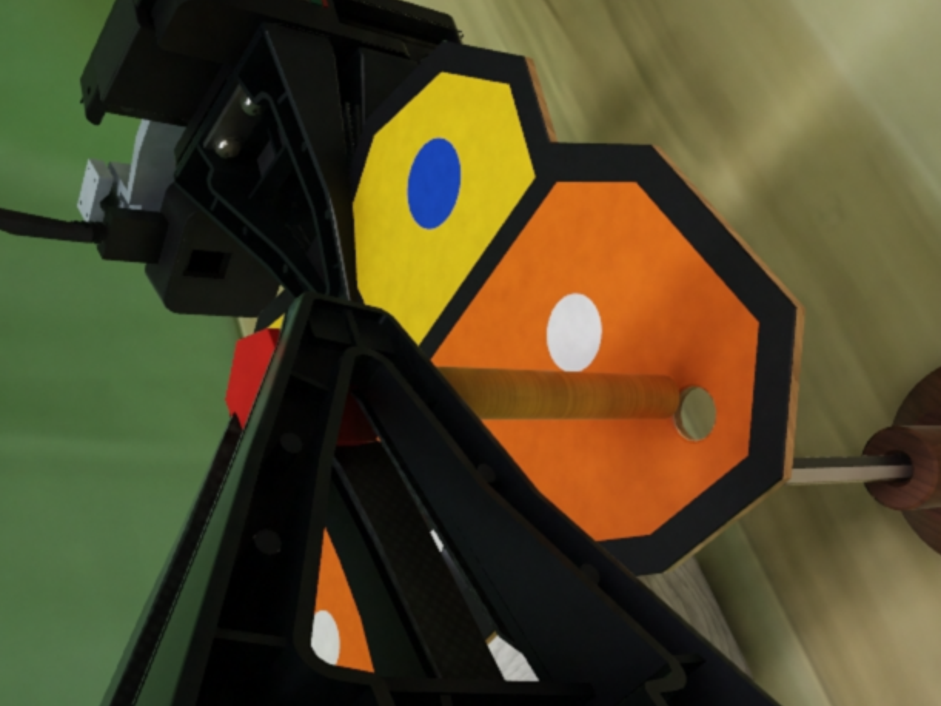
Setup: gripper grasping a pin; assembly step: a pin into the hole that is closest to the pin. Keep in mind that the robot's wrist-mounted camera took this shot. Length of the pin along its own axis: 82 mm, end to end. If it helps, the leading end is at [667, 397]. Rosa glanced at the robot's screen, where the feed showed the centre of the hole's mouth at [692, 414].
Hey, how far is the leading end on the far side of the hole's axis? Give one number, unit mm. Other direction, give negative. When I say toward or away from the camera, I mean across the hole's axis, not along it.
4
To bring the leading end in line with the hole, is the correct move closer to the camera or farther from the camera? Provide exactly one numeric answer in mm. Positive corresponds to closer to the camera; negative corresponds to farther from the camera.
4
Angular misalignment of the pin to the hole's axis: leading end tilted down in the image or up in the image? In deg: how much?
0.1 degrees up
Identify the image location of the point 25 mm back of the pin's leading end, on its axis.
[567, 395]
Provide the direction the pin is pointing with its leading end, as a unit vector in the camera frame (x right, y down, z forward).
[0.77, 0.04, 0.64]
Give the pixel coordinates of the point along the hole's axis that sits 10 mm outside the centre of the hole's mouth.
[654, 413]
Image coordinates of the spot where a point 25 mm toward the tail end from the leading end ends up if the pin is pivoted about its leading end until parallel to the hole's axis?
[567, 395]
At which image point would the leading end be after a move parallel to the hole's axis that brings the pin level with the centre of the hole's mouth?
[676, 397]
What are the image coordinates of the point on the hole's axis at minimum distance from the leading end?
[683, 413]
